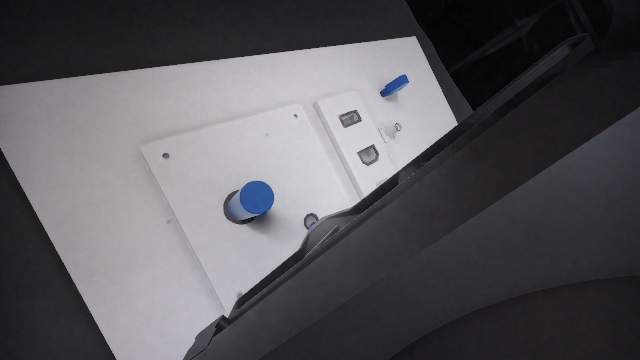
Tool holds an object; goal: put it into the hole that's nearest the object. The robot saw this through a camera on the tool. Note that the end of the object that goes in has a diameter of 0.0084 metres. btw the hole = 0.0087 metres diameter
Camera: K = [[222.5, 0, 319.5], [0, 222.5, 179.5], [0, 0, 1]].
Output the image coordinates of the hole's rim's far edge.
[317, 221]
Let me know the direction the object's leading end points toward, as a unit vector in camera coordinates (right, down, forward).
[-0.32, 0.03, 0.95]
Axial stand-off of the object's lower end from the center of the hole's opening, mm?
5.1 mm
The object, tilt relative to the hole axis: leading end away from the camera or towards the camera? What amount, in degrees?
Hard to tell from this view: somewhere between 11° towards and 34° away. I'd look again from closer, or from another side.
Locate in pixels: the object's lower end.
[314, 227]
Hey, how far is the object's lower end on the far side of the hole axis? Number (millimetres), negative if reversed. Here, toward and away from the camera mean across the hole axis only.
-0.6
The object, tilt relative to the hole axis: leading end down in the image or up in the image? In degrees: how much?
Hard to tell from this view: probably between 32° up and 13° down. I'd look again from closer, or from another side.
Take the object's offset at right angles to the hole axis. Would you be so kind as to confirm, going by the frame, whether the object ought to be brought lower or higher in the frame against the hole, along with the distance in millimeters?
Higher, 4.1 mm
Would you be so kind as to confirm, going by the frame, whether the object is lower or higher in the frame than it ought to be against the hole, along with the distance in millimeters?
Lower, 4.1 mm
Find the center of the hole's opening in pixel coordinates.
[311, 222]
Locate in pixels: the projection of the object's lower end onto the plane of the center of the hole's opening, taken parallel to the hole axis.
[311, 227]
